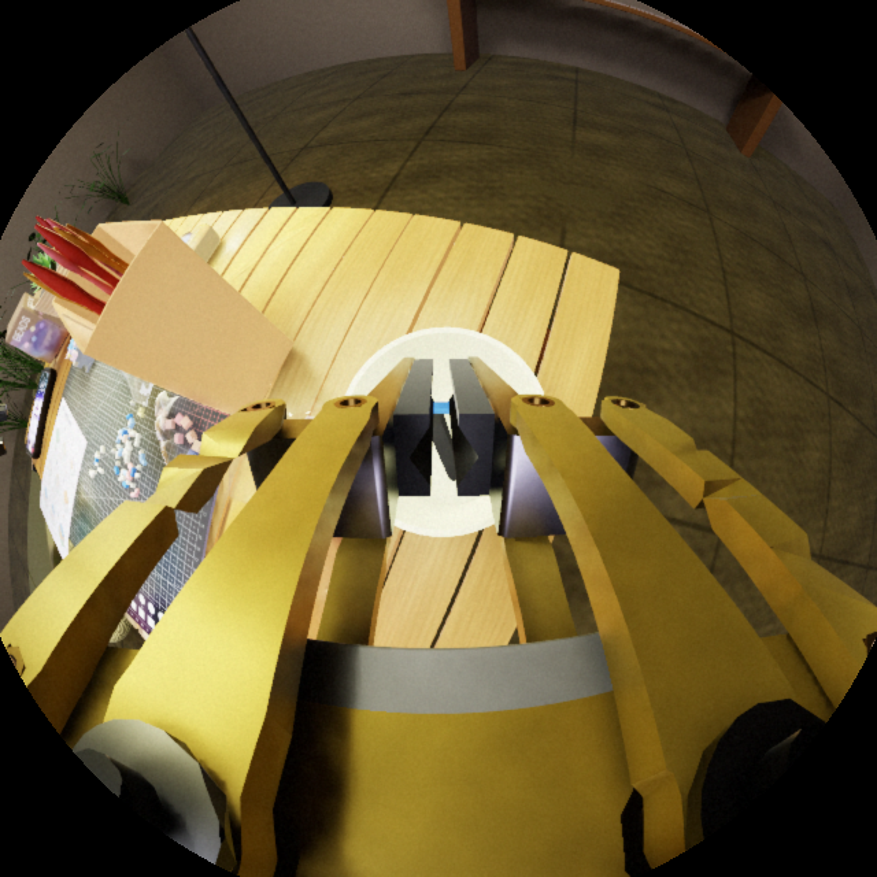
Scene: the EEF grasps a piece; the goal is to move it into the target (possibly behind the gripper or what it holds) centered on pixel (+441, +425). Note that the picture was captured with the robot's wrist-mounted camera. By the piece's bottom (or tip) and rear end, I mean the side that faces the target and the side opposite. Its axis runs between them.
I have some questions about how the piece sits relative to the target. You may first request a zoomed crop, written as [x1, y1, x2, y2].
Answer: [210, 220, 630, 640]
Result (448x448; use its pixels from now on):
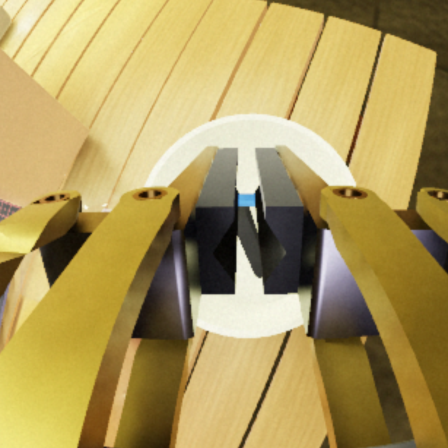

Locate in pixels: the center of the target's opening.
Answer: (246,218)

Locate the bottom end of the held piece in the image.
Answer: (246,201)

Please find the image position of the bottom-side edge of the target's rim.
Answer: (246,330)

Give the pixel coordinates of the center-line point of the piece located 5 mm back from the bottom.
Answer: (246,197)

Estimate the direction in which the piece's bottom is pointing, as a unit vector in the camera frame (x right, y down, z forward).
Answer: [0.01, 0.18, 0.98]

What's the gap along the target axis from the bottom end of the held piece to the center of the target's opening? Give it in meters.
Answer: Unclear when looking along the axis: about 0.0020 to 0.0170 m. A side view would help.

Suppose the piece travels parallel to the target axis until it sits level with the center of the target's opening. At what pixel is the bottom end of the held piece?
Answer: (248,205)

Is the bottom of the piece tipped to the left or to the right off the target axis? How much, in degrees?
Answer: 6° left

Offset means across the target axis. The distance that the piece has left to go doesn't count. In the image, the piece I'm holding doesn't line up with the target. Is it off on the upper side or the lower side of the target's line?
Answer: upper
